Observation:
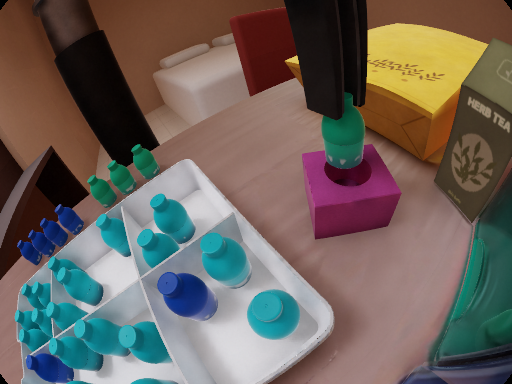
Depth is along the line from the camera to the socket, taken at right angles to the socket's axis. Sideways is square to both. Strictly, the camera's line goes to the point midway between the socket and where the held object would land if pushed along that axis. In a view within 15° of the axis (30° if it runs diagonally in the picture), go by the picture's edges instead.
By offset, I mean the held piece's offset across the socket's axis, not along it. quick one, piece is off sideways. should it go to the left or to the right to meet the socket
to the right
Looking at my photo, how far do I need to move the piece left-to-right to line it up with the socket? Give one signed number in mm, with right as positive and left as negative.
+3 mm
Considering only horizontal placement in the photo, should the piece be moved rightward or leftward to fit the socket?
It should be moved rightward.
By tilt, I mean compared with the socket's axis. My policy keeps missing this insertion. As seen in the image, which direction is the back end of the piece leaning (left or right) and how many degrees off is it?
Left, 4 degrees
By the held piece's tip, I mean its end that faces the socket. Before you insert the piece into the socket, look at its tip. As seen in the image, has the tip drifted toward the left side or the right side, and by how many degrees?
The right side, 4 degrees
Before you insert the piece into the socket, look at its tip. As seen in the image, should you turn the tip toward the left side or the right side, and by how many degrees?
The left side, 4 degrees
